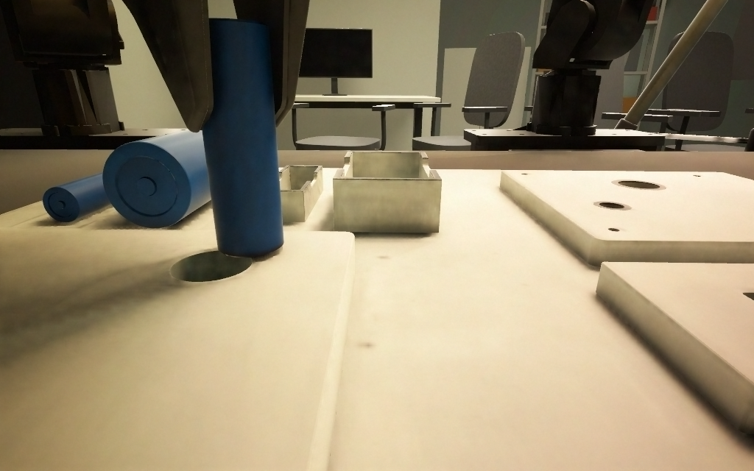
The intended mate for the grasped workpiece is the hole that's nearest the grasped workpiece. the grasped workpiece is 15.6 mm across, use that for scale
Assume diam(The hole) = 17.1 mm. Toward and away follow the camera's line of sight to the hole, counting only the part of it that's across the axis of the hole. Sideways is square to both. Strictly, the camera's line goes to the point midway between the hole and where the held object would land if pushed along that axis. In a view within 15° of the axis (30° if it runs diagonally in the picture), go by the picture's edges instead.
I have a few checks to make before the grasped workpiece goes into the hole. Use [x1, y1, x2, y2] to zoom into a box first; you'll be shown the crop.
[90, 30, 410, 350]
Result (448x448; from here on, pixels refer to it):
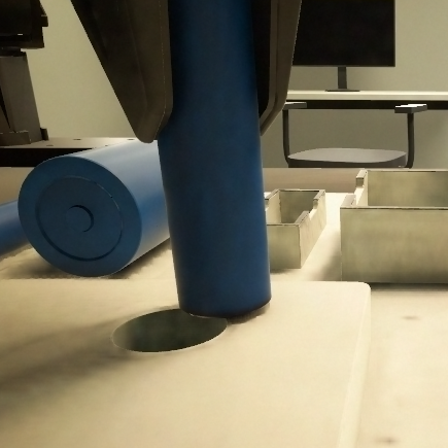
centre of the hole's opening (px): [171, 327]
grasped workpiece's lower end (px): [226, 301]
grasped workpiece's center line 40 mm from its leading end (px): [201, 56]
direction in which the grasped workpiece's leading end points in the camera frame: [-0.01, 0.93, 0.36]
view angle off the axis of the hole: 67.8°
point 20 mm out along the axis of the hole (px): [154, 205]
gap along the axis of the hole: 1.0 mm
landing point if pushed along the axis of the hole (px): [226, 307]
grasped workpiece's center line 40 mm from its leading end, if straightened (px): [201, 56]
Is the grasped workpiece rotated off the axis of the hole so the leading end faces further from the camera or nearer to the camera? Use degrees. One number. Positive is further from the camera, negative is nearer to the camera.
1.2
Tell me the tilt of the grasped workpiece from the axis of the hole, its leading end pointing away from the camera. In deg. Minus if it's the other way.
1.2
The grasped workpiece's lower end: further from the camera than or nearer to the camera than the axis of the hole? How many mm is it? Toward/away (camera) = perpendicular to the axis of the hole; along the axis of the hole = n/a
further, 6.3 mm
